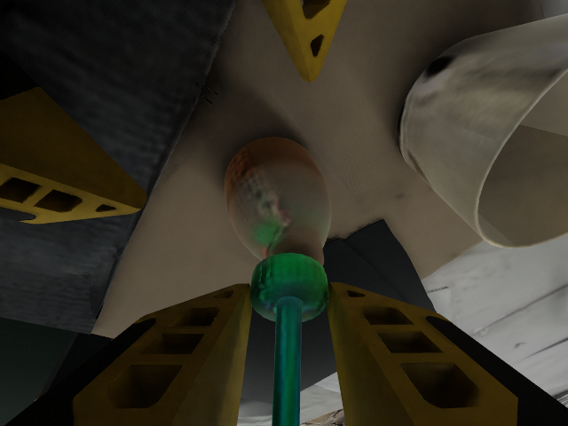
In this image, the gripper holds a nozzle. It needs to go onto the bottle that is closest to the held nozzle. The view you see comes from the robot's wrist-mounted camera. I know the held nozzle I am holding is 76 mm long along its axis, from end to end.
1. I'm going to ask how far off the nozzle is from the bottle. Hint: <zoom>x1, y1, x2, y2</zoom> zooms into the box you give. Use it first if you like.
<zoom>140, 136, 430, 426</zoom>
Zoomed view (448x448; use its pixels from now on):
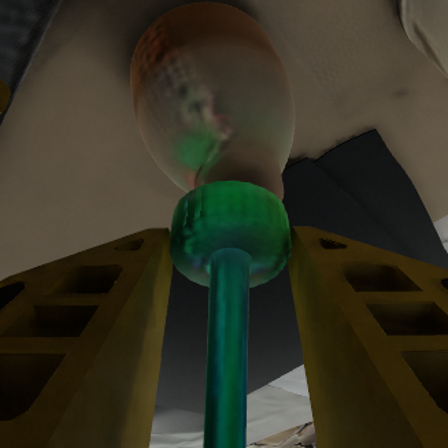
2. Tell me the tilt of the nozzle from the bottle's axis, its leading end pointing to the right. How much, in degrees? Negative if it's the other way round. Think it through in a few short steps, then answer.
Leading end at [229, 219]
30 mm back along its center line: [230, 332]
If it were straight, that would be at [257, 329]
The difference has a component of 26.1 px to the left
At about 4.7 px/mm, that's 26.1 / 4.7 = 5.6 mm
Its tail end leans asin(5.6 / 30) = 11° that way, so its leading end points to the right
Final answer: 11
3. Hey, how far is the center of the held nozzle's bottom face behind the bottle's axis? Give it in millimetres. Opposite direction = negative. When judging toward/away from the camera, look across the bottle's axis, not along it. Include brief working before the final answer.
Leading end at [229, 219], bottle at [245, 200]
Gap along the axis ≈ 6.1 mm
Pushed straight on, it lands at [225, 203]
Its miss has a component of 3.0 px toward the viewer
Scale that way ≈ 2.28 px/mm
Offset = 3.0 / 2.28 = 1.3 mm
Final answer: -1.3
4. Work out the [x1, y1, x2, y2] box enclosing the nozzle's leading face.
[172, 178, 286, 253]
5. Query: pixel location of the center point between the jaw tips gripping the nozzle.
[230, 244]
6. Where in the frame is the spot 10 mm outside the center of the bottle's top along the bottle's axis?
[253, 228]
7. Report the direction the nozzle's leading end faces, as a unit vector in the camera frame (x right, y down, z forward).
[0.01, -0.58, 0.82]
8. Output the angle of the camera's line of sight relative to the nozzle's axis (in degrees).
51°
